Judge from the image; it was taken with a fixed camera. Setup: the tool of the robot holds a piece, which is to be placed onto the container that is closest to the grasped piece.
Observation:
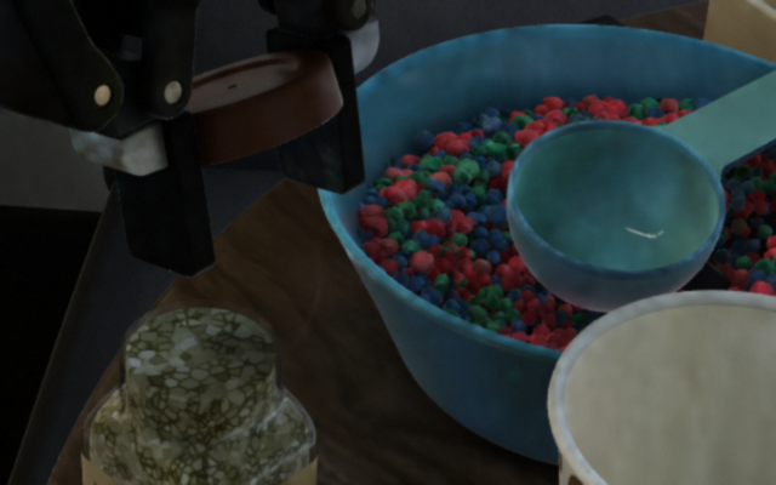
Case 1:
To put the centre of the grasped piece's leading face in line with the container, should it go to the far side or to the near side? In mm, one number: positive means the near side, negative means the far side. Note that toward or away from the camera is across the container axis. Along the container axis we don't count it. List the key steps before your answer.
Lower end at (247, 132), container at (200, 348)
Gap along the axis ≈ 45.4 mm
Pushed straight on, it lands at (245, 296)
Its miss has a component of 52.9 px to the far side
Scale that way ≈ 2.68 px/mm
Offset = 52.9 / 2.68 = 19.7 mm
So: 19.7
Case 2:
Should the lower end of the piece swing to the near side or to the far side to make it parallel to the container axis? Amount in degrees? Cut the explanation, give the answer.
20° to the far side
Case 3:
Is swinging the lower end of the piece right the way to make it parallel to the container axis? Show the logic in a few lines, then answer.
Lower end at (247, 132)
10 mm back along its center line: (233, 89)
If it were straight, that would be at (248, 93)
The difference has a component of 14.4 px left
At about 4.58 px/mm, that's 14.4 / 4.58 = 3.1 mm
Its upper end leans asin(3.1 / 10) = 18° that way, so its lower end points right
So: No
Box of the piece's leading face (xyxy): [150, 95, 343, 171]
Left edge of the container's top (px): (117, 348)
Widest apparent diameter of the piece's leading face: 202 px
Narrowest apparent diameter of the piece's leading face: 44 px
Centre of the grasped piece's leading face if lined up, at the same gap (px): (200, 181)
